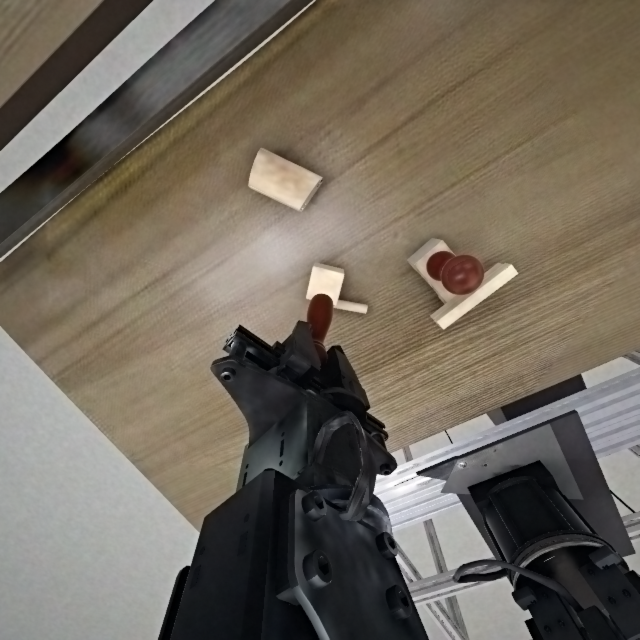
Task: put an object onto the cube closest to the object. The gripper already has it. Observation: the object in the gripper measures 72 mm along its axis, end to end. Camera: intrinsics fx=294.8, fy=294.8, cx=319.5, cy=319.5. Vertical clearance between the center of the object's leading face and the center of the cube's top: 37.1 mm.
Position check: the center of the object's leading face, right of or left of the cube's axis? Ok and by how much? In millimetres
Left, 0.6 mm

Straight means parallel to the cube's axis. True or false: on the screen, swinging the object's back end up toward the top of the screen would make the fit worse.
False

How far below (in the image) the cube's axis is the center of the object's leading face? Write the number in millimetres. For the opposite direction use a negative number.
4.3
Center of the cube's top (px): (324, 286)
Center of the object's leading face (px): (322, 302)
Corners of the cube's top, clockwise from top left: (312, 266), (344, 274), (336, 306), (305, 299)
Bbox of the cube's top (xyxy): [305, 266, 344, 306]
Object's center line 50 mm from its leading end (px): (314, 343)
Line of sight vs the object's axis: 31°
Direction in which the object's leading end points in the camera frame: [0.10, -0.56, 0.82]
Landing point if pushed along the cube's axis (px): (324, 291)
